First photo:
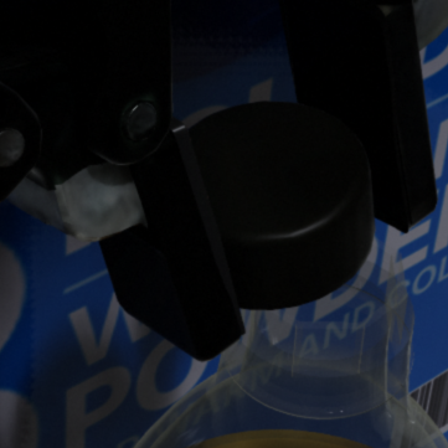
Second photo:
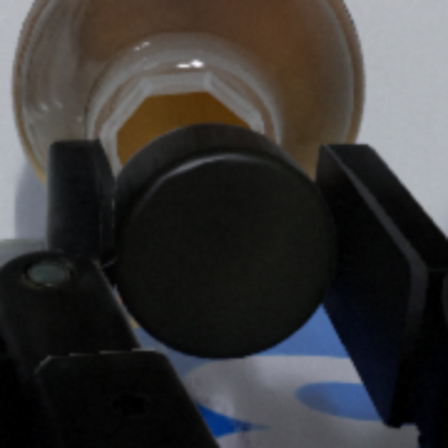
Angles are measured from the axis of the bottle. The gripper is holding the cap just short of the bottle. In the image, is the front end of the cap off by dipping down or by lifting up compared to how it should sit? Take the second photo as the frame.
up
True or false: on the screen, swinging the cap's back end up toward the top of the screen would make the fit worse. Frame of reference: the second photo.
False
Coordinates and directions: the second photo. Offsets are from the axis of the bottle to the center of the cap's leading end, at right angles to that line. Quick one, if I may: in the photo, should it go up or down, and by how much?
Up, 8.0 mm
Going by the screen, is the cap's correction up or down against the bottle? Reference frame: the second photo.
The correction is up on the screen.
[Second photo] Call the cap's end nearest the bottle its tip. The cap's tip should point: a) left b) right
b
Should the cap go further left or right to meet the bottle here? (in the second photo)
left
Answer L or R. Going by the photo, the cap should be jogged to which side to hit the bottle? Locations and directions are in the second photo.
L
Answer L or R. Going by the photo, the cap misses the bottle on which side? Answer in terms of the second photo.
R
